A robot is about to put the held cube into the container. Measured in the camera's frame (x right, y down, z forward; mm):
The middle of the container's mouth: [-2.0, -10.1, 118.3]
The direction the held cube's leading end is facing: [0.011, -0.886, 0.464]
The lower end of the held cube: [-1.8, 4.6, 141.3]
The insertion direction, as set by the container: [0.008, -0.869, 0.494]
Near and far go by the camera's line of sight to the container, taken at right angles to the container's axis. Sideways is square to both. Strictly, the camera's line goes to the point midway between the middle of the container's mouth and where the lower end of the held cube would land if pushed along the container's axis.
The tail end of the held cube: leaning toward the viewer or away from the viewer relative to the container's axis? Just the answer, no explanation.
Away
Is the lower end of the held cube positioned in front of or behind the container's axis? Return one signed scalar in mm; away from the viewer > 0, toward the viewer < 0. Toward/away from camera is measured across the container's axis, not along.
27.3
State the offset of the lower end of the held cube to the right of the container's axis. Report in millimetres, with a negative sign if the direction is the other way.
0.8
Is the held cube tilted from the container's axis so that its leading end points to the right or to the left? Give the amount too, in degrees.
0°
